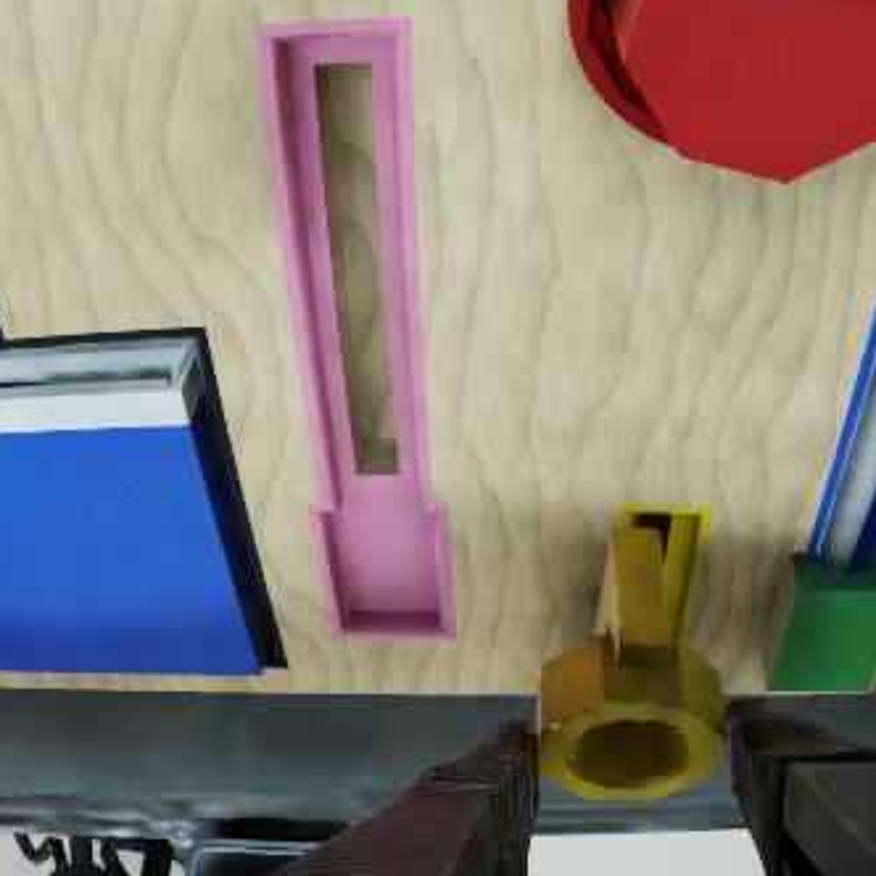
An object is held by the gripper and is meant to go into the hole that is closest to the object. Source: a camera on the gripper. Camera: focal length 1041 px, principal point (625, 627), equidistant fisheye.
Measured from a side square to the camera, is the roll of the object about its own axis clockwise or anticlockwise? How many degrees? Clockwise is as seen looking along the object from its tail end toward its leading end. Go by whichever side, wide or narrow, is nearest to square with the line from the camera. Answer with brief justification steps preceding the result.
Across its leading end, its midline runs from (598, 604) to (642, 606)
Square to the camera, that would run from (598, 607) to (642, 604)
So it's rolled about 10° clockwise
Answer: 10° clockwise

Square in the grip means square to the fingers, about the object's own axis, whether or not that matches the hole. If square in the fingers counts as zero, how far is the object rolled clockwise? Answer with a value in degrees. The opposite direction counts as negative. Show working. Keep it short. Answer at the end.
Across its leading end, its midline runs from (598, 604) to (642, 606)
Square in the fingers, that would run from (598, 607) to (642, 604)
So it's rolled about 9° clockwise
Answer: 9

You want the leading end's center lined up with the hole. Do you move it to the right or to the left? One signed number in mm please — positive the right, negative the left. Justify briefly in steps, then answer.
Leading end at (620, 605), hole at (653, 601)
Gap along the axis ≈ 0.7 mm
Pushed straight in, it lands at (620, 602)
Its miss has a component of 33.3 px to the left
Scale that way ≈ 6.28 px/mm
Offset = 33.3 / 6.28 = 5.3 mm
Answer: 5.3

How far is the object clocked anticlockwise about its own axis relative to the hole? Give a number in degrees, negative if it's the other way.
-3

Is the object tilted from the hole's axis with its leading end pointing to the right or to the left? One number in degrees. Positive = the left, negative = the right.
0

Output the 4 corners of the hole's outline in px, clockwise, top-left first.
(634, 514), (699, 515), (669, 673), (614, 673)

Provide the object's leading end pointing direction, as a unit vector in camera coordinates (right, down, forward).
[-0.05, -0.78, 0.63]

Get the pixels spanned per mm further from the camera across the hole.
4.1

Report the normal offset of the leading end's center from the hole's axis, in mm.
5.3
